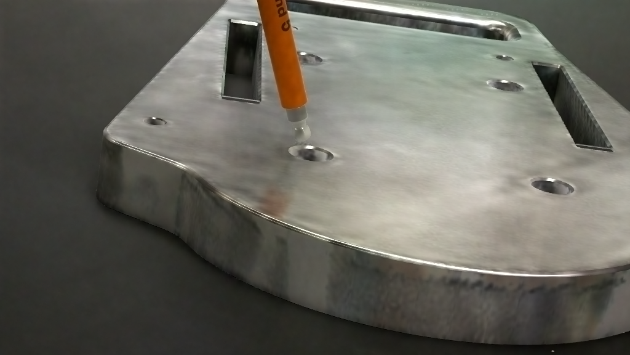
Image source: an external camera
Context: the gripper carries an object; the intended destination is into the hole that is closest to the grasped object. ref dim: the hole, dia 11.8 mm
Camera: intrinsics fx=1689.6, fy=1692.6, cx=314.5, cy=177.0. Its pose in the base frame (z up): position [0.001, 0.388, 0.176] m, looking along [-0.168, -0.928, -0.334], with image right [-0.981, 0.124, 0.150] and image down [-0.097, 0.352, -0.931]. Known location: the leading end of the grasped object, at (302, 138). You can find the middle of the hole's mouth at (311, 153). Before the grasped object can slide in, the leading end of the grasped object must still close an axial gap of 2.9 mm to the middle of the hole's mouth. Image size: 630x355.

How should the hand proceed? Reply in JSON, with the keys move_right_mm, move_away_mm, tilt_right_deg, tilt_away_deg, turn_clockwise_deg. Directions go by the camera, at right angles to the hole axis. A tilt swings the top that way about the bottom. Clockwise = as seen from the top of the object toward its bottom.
{"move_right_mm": 3.0, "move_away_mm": -3.1, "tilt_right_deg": 20, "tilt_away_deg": 8, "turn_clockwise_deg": 0}
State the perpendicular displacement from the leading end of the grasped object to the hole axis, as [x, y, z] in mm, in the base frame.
[-2.5, 3.6, 0.0]
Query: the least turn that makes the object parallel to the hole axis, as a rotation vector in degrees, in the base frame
[4, -21, 0]
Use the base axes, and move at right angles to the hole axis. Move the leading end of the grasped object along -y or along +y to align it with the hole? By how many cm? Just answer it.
+y, 0.4 cm
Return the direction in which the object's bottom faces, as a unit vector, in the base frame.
[-0.36, -0.07, -0.93]
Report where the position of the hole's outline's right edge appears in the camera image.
(331, 156)
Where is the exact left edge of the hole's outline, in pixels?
(290, 150)
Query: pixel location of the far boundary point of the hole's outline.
(311, 146)
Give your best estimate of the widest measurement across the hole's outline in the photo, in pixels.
42 px
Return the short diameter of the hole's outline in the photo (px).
13 px
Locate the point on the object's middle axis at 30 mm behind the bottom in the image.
(280, 43)
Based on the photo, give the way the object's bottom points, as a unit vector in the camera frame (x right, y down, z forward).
[0.20, 0.88, 0.44]
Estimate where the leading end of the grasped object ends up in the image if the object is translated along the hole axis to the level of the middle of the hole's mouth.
(301, 148)
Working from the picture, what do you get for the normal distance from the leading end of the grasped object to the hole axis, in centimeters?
0.4 cm
